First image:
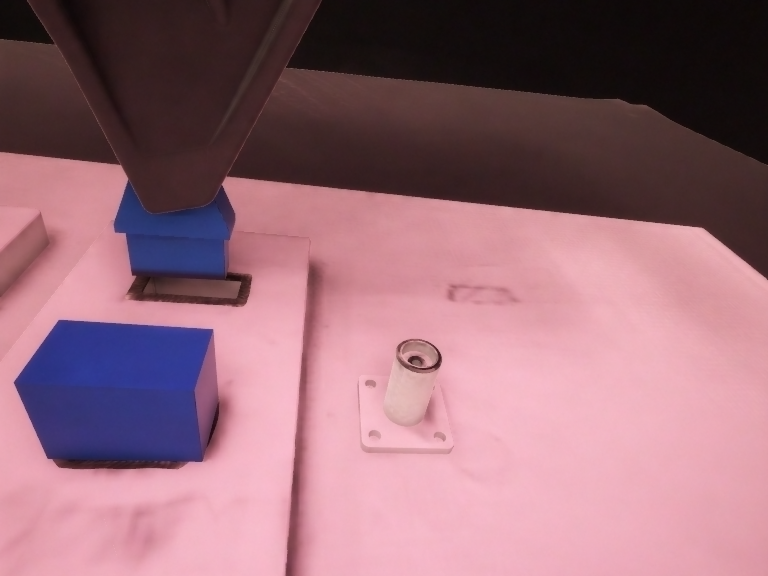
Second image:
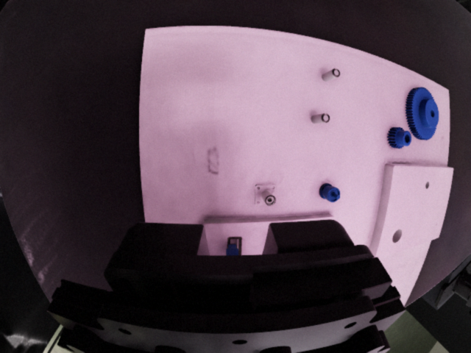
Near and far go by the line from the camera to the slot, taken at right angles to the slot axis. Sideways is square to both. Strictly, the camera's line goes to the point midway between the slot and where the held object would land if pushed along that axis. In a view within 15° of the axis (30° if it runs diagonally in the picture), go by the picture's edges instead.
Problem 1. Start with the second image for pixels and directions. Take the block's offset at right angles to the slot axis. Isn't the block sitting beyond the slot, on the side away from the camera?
Yes
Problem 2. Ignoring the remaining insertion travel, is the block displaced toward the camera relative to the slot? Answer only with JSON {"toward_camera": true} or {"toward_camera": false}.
{"toward_camera": false}
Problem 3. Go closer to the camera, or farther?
Closer.
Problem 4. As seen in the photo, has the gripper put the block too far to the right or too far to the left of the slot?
It has put it too far to the left.
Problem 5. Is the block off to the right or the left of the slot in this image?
The left
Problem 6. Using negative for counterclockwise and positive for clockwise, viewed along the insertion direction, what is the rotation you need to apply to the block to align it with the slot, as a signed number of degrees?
+2.6°
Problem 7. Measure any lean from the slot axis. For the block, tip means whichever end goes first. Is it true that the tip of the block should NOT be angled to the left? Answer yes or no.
no
